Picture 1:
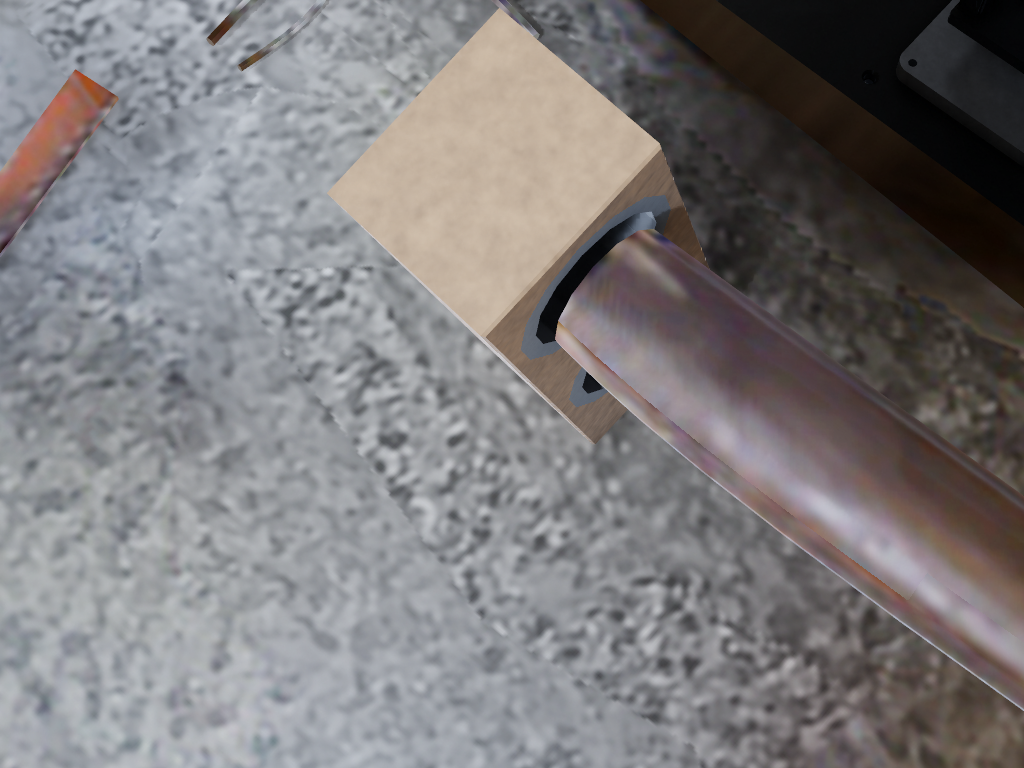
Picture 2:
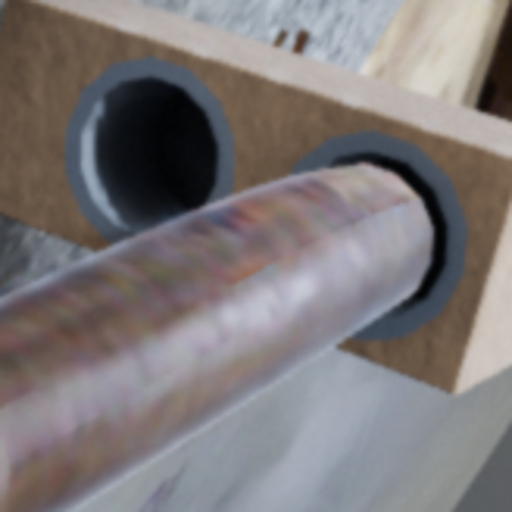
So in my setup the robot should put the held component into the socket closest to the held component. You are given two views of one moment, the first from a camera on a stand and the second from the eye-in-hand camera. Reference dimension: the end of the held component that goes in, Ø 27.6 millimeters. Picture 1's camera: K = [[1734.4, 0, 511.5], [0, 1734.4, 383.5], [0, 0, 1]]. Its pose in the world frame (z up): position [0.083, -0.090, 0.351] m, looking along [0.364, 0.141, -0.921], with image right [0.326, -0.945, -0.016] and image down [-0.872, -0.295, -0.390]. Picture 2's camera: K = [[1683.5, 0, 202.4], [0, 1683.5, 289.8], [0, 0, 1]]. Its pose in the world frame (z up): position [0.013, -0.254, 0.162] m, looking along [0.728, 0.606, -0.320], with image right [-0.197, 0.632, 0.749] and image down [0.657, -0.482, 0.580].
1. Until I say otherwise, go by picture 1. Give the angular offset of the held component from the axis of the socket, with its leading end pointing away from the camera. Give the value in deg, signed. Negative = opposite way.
2
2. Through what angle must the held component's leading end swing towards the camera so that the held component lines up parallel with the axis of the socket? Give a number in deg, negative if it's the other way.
2
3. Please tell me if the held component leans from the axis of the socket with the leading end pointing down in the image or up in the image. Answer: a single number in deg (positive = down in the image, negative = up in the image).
3
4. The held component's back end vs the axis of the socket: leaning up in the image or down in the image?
up
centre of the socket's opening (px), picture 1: (596, 278)
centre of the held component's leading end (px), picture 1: (605, 287)
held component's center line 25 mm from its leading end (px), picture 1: (717, 375)
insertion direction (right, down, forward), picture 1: [-0.70, -0.65, 0.29]
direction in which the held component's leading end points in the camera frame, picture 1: [-0.73, -0.60, 0.33]
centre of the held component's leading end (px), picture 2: (363, 237)
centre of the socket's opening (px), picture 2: (367, 237)
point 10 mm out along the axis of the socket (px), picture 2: (343, 243)
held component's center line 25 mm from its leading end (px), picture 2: (303, 266)
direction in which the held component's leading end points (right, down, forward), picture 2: [0.45, -0.20, 0.87]
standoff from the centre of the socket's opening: 2.3 mm
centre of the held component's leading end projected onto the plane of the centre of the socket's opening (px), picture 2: (368, 236)
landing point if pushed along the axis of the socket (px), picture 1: (596, 279)
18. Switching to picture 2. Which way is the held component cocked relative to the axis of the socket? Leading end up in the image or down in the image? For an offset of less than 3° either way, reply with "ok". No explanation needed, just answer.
up
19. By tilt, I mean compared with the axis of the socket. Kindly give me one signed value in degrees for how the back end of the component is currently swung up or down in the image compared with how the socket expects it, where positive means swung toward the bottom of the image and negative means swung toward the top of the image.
+4°
